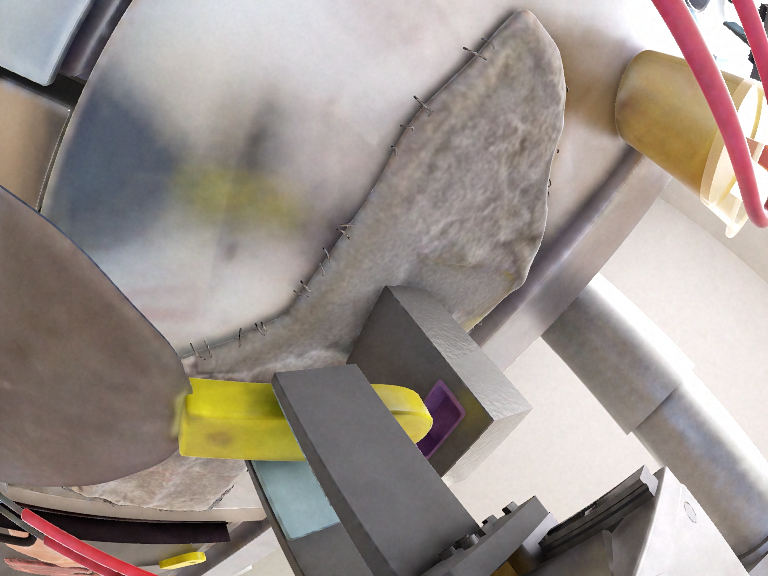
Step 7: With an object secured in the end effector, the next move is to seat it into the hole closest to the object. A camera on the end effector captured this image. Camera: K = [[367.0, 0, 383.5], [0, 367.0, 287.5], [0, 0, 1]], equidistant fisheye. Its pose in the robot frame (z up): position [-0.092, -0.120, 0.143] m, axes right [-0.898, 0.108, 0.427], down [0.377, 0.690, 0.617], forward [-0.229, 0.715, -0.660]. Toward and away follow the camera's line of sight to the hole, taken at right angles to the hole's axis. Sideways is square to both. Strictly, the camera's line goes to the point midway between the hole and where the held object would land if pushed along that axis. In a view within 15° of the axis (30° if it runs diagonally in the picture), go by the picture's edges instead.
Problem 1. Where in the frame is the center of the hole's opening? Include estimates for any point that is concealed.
[432, 422]

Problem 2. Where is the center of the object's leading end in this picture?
[420, 421]

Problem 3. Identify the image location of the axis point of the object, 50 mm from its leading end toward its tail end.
[312, 424]

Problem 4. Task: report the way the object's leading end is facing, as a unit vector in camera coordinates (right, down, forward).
[0.80, 0.19, 0.57]

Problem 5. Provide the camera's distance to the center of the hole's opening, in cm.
17.2 cm

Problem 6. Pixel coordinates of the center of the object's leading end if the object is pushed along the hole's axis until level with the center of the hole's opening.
[442, 417]

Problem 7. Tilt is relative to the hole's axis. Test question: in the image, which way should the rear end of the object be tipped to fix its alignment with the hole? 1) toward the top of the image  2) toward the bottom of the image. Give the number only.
2

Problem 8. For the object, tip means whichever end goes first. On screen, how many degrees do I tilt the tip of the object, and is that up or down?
6°, up

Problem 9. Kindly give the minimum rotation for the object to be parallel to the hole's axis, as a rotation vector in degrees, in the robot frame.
[-3, -4, 4]

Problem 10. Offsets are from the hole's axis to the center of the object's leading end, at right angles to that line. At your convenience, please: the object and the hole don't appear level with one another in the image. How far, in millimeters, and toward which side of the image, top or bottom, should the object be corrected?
Toward the bottom, 1 mm

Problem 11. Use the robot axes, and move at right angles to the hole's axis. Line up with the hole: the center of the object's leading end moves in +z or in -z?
-z

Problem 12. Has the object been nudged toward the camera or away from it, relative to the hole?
Toward it

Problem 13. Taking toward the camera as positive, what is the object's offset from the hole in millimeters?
7 mm

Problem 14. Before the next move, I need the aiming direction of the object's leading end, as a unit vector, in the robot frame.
[-0.78, 0.62, 0.09]

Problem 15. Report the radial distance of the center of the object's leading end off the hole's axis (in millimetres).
7 mm
